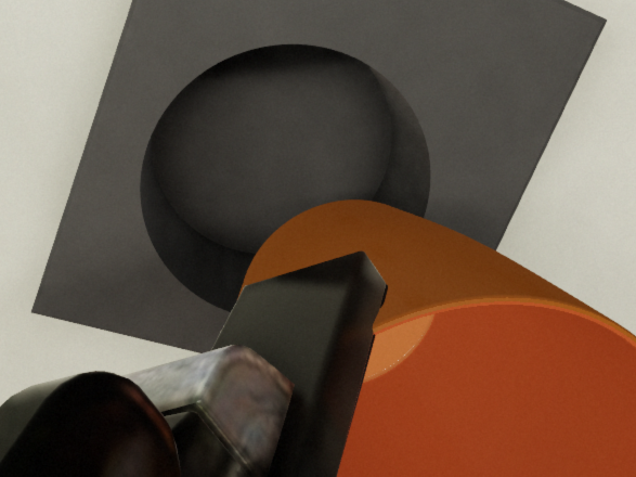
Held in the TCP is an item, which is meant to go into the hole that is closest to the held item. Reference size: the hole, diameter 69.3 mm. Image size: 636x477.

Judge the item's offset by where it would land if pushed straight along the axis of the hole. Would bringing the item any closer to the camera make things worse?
No

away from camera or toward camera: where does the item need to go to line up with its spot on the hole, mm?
toward camera, 30 mm

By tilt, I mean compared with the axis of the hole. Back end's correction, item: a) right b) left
b

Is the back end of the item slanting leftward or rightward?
It slants rightward.

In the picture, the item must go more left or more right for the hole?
More left
